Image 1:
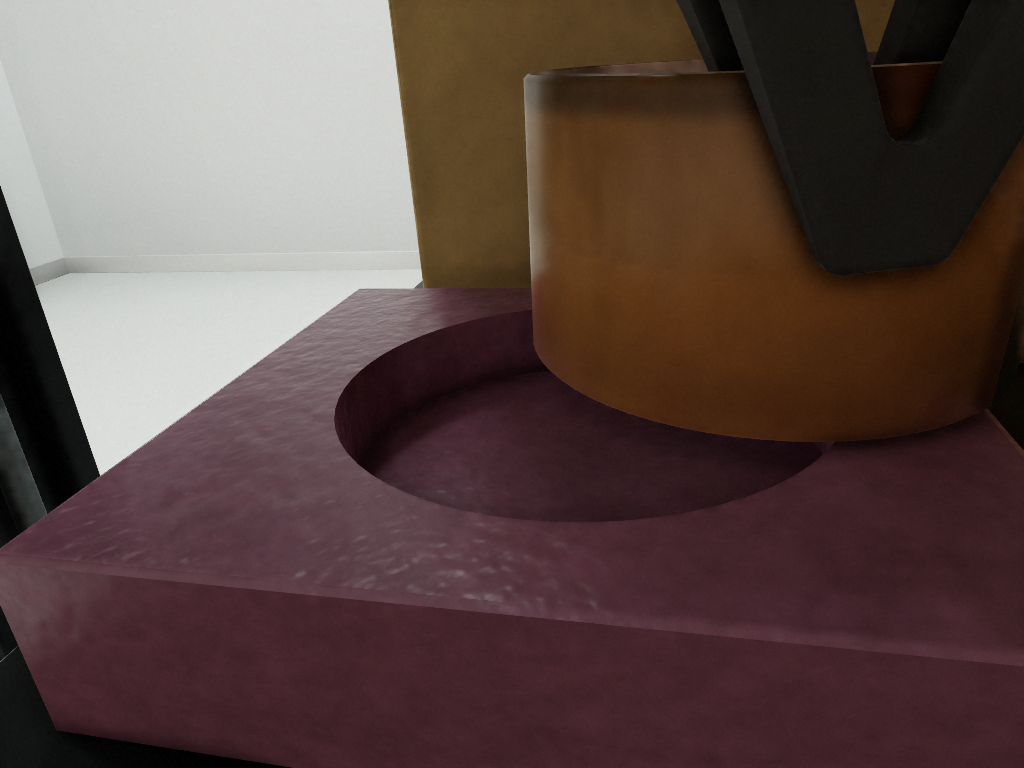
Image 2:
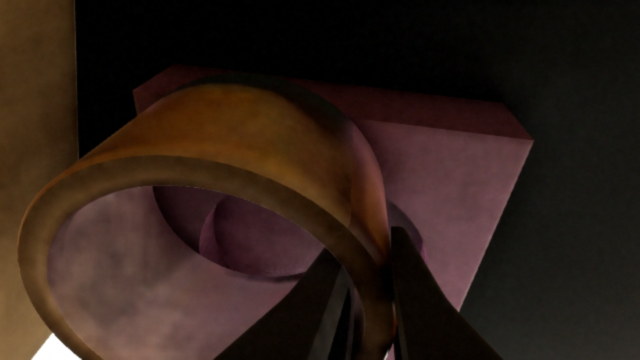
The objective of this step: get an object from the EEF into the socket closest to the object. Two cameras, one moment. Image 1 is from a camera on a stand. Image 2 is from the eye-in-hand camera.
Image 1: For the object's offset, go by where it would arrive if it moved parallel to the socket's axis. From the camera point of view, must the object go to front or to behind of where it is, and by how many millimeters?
To front, 20.2 mm
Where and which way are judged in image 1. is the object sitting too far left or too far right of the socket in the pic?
too far right
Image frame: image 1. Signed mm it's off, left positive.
-30.4 mm
